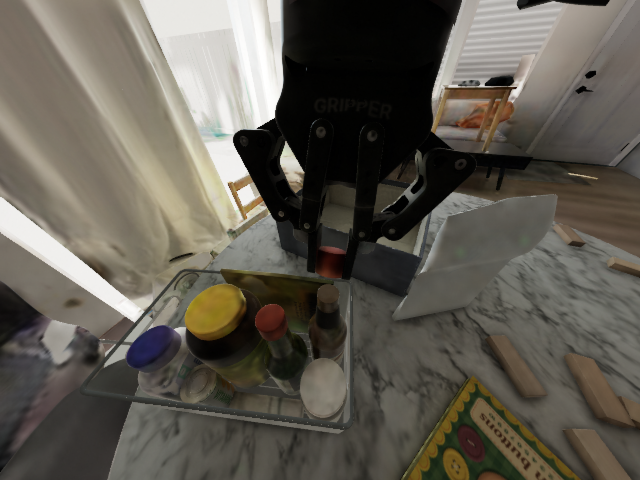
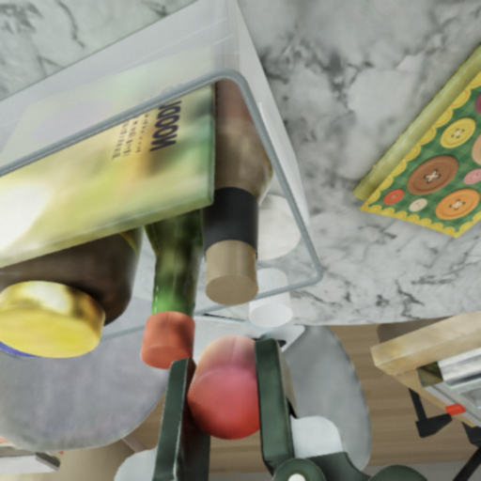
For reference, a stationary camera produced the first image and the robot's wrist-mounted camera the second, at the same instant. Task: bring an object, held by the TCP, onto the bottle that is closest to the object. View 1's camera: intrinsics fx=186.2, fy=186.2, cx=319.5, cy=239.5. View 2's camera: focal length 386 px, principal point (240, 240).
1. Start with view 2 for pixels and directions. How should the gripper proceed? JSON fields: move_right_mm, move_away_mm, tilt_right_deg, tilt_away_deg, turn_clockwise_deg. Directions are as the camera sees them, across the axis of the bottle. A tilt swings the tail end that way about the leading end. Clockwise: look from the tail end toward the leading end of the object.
{"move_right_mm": -0.7, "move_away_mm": 0.3, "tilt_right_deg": 5, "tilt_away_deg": 32, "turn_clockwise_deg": 0}
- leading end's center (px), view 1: (329, 272)
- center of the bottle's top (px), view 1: (328, 293)
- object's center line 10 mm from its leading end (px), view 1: (331, 261)
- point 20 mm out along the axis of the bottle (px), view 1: (328, 280)
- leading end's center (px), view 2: (234, 367)
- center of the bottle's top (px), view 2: (231, 291)
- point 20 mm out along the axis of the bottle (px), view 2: (232, 336)
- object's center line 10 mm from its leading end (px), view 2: (232, 386)
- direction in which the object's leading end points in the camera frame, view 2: [0.06, -0.26, 0.96]
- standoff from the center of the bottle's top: 31.8 mm
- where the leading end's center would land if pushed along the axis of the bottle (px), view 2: (233, 290)
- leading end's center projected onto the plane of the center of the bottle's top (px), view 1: (329, 293)
